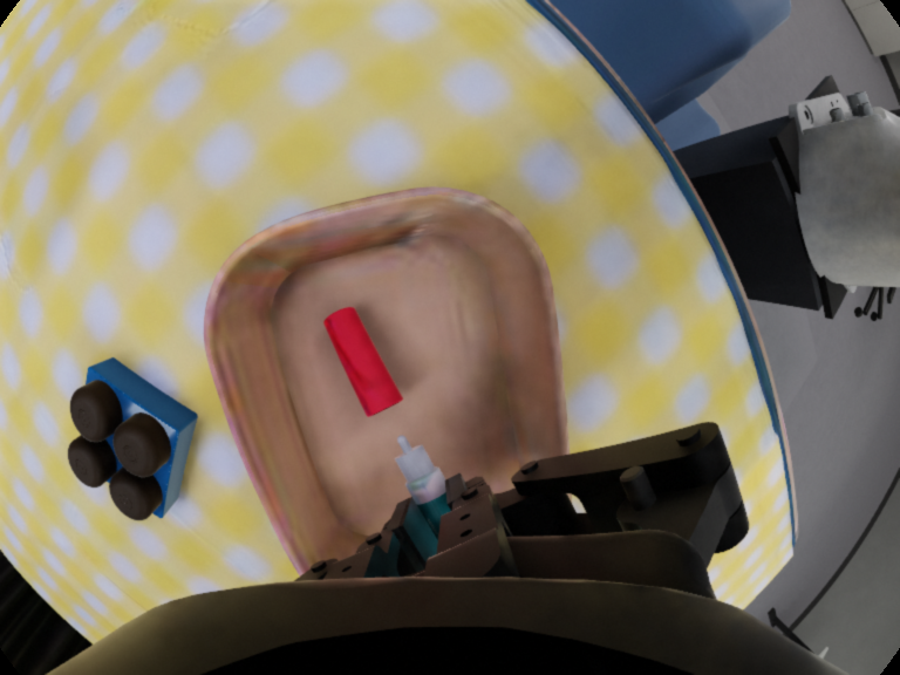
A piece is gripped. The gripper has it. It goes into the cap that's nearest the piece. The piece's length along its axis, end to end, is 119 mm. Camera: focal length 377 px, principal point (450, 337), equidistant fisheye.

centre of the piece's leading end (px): (399, 435)
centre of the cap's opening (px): (385, 408)
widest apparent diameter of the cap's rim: 34 px
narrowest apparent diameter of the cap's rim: 1 px
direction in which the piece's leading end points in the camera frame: [-0.47, -0.87, 0.13]
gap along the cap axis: 12.0 mm
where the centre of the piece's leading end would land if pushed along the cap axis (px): (385, 408)
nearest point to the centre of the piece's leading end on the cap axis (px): (400, 435)
